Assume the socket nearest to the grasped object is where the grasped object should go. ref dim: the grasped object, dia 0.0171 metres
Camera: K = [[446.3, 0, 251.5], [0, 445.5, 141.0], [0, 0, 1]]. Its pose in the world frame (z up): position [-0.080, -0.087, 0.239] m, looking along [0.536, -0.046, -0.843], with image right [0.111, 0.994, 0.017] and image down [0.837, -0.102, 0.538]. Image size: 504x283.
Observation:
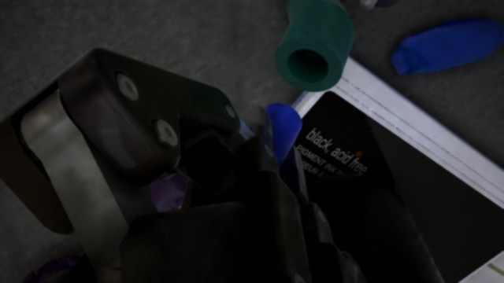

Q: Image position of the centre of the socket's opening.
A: [307, 66]
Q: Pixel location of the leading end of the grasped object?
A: [282, 119]
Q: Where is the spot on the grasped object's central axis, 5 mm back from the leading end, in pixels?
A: [278, 126]
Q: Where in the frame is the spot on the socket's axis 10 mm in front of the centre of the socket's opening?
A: [301, 81]
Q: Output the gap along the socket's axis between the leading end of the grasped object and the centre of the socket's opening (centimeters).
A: 2.51
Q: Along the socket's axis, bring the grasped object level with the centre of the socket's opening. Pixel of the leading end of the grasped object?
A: [299, 79]
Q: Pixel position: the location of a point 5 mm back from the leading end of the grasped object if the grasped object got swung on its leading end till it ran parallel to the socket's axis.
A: [278, 127]
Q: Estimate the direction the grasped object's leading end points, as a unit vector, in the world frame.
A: [-0.16, 0.43, -0.89]
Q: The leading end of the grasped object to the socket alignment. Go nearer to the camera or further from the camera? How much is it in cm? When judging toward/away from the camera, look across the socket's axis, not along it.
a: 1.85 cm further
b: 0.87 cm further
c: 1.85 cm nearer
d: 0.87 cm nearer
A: d
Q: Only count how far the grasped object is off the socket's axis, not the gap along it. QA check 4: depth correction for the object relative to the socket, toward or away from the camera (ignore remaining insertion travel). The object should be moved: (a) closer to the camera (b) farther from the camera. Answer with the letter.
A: a
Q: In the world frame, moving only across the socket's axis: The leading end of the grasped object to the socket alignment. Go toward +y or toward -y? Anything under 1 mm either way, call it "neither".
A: +y
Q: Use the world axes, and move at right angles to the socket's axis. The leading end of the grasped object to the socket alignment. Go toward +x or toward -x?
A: -x
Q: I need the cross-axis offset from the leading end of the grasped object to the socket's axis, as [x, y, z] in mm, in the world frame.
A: [-7.2, 3.4, 3.6]
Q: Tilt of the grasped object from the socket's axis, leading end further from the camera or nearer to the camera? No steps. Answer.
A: Further
